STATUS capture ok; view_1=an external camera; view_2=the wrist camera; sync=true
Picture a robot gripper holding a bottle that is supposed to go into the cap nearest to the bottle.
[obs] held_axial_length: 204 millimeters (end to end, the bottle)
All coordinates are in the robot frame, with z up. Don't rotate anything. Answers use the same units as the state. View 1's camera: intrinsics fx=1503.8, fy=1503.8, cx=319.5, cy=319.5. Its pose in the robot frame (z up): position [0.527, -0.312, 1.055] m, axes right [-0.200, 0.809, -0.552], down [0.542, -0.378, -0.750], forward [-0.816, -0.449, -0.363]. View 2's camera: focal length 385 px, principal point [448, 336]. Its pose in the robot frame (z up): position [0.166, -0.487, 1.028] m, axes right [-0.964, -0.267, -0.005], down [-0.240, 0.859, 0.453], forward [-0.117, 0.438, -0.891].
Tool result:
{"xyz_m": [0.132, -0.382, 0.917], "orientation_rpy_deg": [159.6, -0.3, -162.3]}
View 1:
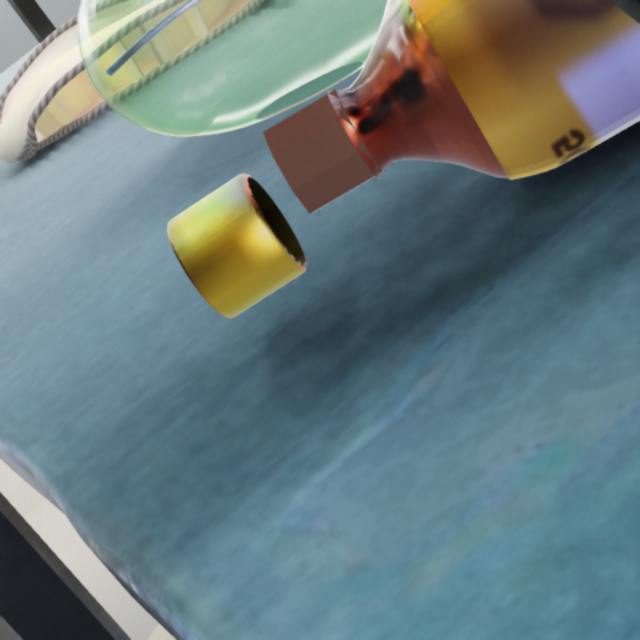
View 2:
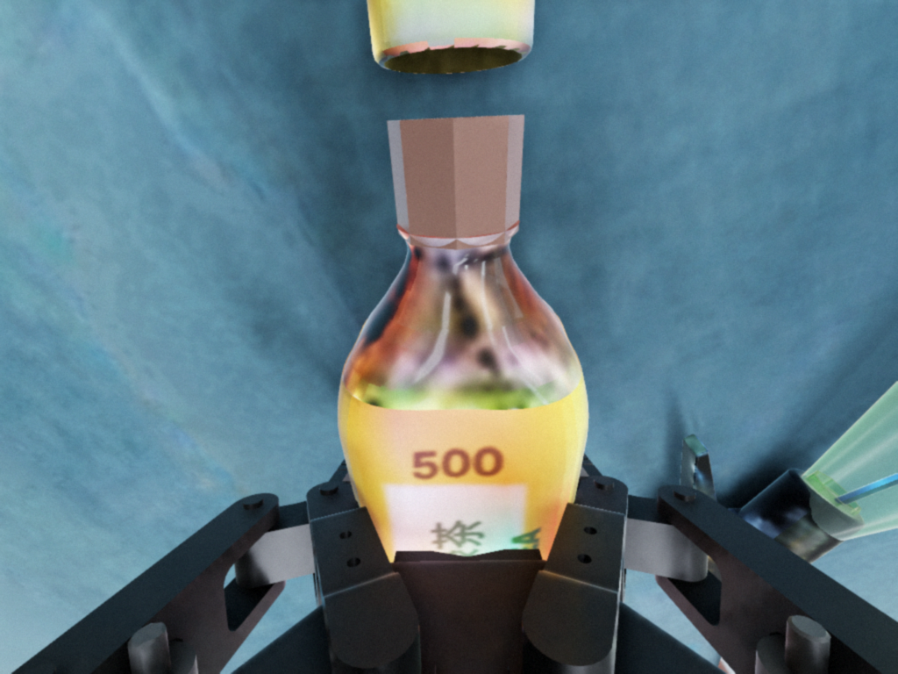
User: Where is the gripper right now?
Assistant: [0.132, -0.382, 0.917]
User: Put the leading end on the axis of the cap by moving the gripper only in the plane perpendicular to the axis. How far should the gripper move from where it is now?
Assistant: [0.000, 0.000, -0.010]
